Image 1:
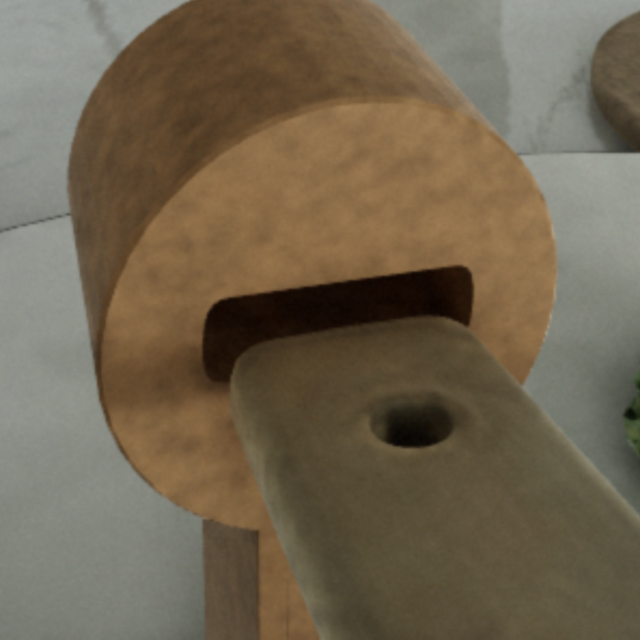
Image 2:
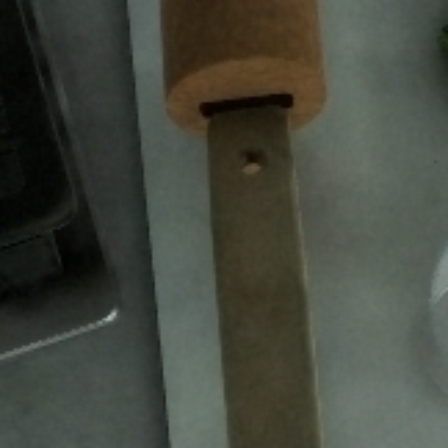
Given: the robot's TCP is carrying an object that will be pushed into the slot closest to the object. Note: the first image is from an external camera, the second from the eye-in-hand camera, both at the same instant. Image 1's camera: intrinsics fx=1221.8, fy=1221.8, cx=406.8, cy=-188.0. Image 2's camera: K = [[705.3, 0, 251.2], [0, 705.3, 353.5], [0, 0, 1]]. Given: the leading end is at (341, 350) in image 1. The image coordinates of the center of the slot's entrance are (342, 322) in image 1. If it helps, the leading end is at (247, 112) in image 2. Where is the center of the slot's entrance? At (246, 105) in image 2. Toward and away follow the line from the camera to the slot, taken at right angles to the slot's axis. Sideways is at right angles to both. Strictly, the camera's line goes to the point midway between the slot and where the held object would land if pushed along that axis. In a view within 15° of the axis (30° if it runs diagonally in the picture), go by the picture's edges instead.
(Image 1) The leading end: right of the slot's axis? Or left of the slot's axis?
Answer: left

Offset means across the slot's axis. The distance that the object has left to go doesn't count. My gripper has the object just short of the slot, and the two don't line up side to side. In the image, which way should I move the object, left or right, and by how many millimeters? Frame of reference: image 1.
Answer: Right, 1 mm

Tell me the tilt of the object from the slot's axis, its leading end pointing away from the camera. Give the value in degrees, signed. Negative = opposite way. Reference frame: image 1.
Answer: 8

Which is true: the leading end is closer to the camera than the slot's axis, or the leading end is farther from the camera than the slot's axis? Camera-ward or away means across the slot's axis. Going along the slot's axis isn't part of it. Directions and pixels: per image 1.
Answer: farther

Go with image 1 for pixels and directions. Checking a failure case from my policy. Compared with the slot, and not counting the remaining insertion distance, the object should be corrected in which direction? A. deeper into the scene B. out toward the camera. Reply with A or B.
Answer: B

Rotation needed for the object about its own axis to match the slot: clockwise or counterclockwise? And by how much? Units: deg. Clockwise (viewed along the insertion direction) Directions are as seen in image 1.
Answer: 0°

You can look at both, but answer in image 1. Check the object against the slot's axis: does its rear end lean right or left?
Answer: right

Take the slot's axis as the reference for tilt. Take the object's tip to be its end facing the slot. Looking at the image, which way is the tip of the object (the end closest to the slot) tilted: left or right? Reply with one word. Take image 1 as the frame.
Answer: left
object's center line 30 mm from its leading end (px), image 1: (455, 526)
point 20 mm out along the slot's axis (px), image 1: (407, 457)
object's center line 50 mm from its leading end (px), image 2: (258, 257)
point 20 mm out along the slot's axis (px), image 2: (251, 167)
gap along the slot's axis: 1 mm
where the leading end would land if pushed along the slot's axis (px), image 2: (246, 110)
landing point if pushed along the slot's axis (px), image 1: (339, 346)
